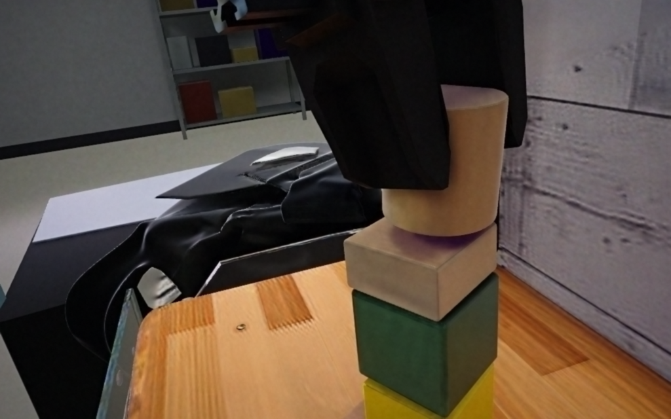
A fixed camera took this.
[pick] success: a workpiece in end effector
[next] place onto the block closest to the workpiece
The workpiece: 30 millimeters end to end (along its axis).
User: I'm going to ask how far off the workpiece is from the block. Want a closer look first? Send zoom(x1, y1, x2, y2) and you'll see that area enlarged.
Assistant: zoom(260, 0, 620, 360)
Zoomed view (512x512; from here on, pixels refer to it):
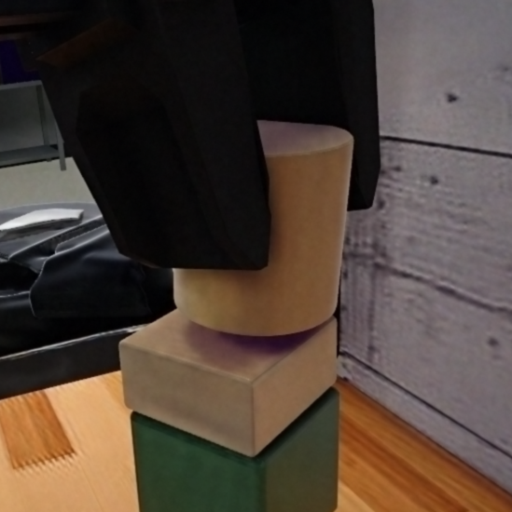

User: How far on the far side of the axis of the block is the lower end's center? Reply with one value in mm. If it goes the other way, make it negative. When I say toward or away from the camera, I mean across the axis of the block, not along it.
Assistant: 1.6

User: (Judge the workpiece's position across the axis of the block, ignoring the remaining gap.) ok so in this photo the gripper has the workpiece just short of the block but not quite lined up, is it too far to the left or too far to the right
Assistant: too far to the right

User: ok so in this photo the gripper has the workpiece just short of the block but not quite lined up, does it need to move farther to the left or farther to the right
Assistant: farther to the left

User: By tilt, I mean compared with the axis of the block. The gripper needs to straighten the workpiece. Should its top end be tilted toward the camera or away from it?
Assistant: away

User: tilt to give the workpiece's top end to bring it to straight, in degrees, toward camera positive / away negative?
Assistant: -2.4°

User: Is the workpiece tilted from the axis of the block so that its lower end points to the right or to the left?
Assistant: left

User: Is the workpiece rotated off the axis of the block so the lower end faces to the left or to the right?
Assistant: left

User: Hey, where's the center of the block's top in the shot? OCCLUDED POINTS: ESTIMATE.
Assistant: (227, 327)

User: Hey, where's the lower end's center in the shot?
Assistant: (253, 300)

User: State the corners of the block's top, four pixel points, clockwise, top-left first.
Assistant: (114, 339), (208, 287), (339, 314), (252, 382)

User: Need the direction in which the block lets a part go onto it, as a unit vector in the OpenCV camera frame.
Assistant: [0.11, 0.92, 0.37]

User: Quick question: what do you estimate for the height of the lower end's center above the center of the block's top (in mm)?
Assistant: 4.6 mm

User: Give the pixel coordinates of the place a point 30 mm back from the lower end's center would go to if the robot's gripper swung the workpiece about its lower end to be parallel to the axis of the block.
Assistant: (248, 134)

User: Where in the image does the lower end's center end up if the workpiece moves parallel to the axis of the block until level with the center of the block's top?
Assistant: (253, 322)

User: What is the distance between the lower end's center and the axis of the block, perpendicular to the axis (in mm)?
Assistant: 5.2 mm
